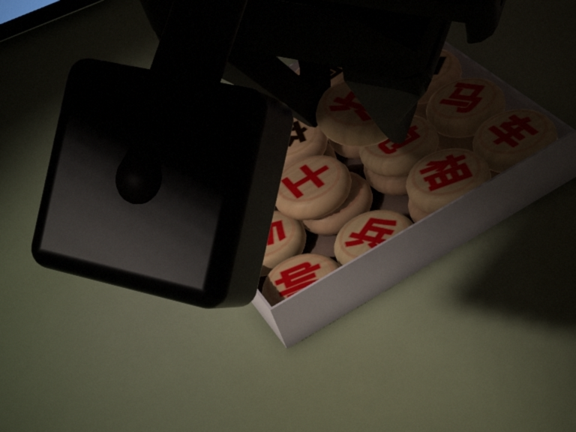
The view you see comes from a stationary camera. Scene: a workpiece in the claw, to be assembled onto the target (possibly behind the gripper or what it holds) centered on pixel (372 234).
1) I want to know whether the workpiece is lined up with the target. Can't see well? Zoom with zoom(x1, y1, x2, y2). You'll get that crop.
zoom(270, 80, 520, 330)
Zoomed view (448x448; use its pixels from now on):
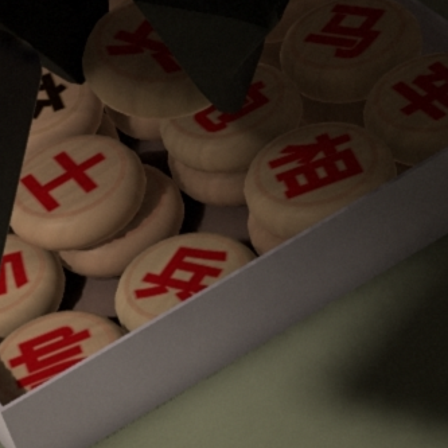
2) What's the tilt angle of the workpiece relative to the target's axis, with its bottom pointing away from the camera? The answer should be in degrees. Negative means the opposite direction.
+6
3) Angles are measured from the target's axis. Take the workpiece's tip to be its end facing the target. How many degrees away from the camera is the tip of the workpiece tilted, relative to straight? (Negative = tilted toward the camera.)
6°
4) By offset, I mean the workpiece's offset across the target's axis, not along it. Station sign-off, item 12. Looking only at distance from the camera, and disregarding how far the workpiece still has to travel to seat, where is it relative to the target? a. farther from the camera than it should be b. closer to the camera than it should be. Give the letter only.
a
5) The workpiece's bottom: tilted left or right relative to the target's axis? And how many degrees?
left, 11°
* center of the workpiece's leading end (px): (162, 75)
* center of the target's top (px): (184, 276)
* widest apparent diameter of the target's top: 142 px
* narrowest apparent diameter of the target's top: 93 px
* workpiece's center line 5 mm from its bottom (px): (161, 52)
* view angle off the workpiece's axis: 49°
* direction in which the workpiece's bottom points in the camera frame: [0.08, 0.70, 0.71]
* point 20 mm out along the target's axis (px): (156, 191)
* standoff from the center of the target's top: 33.7 mm
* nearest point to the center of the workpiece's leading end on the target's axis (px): (135, 129)
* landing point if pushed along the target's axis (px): (208, 221)
